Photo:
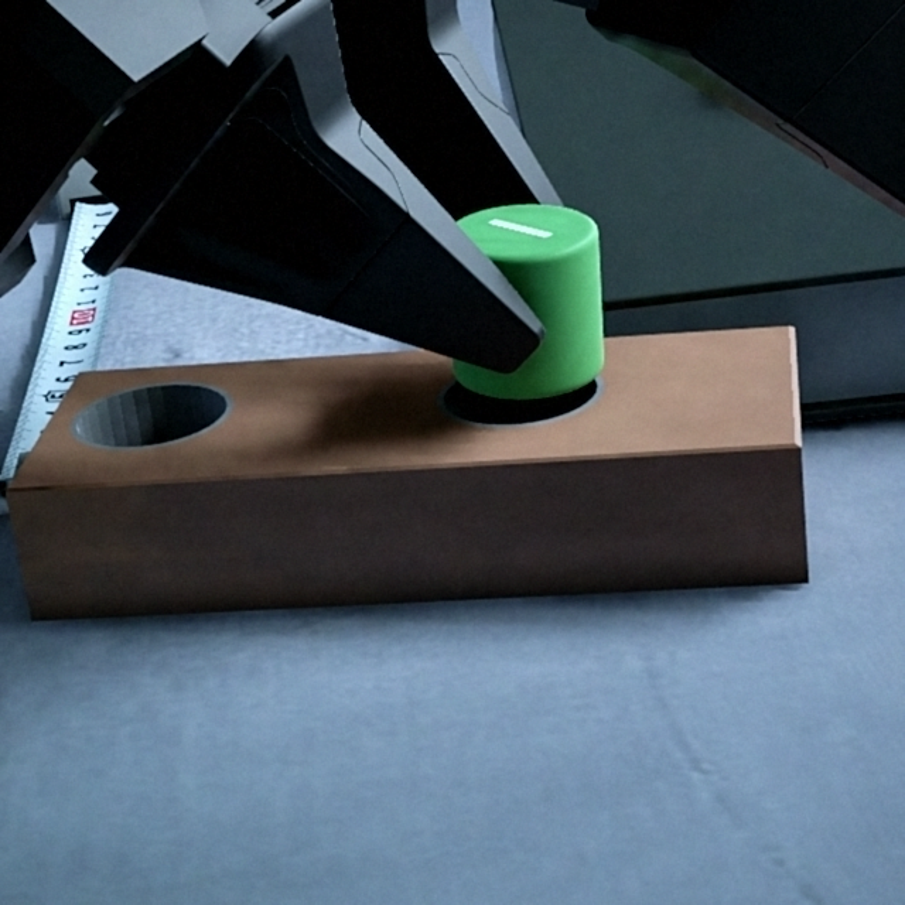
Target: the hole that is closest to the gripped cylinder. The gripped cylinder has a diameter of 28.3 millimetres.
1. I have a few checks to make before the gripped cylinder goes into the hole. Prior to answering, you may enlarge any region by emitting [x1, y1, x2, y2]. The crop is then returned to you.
[380, 220, 670, 510]
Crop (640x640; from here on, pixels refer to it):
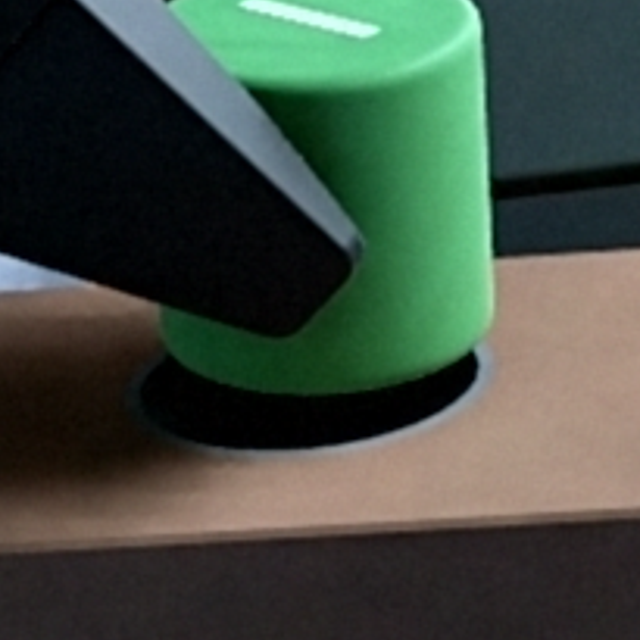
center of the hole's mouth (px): (308, 379)
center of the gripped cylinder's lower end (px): (327, 331)
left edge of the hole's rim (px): (138, 398)
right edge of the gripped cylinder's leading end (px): (493, 319)
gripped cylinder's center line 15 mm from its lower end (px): (317, 167)
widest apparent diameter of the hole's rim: 342 px
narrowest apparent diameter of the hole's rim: 134 px
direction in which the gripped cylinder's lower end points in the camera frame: [0.07, 0.90, 0.43]
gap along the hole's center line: 3.3 mm
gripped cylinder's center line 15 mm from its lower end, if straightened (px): (309, 167)
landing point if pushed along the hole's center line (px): (331, 366)

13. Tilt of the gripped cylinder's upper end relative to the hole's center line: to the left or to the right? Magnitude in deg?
2° right

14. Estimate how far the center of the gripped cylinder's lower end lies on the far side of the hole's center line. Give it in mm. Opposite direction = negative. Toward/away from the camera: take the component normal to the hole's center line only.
2.3

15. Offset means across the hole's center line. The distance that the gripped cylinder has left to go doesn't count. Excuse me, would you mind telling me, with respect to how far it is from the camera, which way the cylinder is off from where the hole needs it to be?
Too far from the camera

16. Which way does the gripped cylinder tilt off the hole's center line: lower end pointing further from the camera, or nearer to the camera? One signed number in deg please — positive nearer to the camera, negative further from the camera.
-1
